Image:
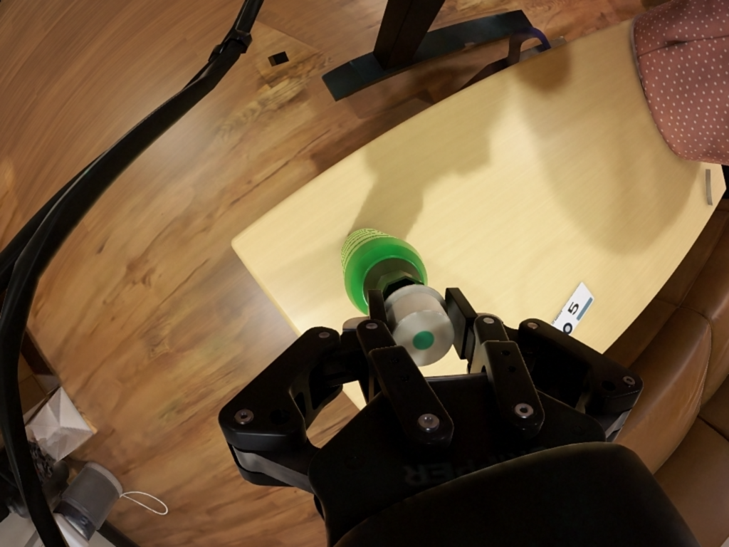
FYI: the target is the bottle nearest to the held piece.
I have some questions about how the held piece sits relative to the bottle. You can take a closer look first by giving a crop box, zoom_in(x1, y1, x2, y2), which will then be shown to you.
zoom_in(330, 240, 470, 380)
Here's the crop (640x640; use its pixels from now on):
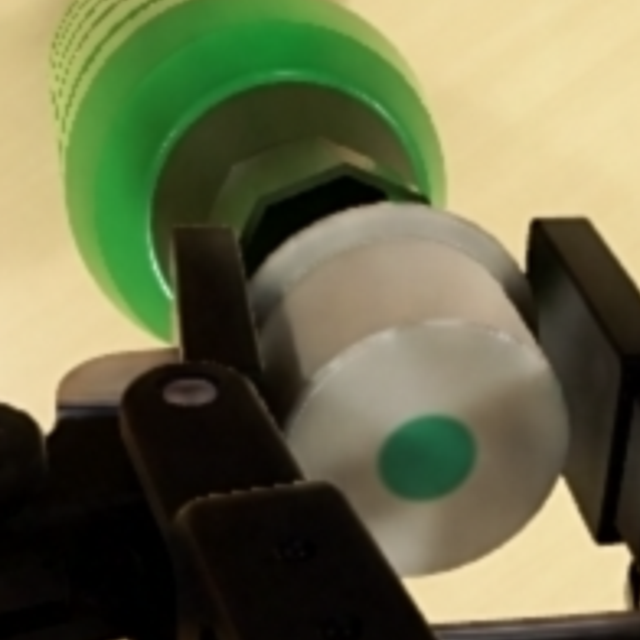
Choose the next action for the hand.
Tilt the held piece's rear end 2.1° to the right and 9.3° toward the top of the picture, pivoting on its leading end. Move the held piece 1.9 mm to the left and 4.1 mm toward the top of the picture. Then guide it straight on.
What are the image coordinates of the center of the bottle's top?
(339,281)
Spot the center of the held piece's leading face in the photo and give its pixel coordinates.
(381,349)
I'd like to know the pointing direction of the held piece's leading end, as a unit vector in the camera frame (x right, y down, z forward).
[-0.06, -0.34, 0.94]
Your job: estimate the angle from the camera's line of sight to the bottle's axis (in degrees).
20.1
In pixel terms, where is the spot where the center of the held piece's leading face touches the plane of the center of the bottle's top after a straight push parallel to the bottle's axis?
(353,314)
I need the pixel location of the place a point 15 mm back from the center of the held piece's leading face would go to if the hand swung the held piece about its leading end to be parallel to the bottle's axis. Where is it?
(417,394)
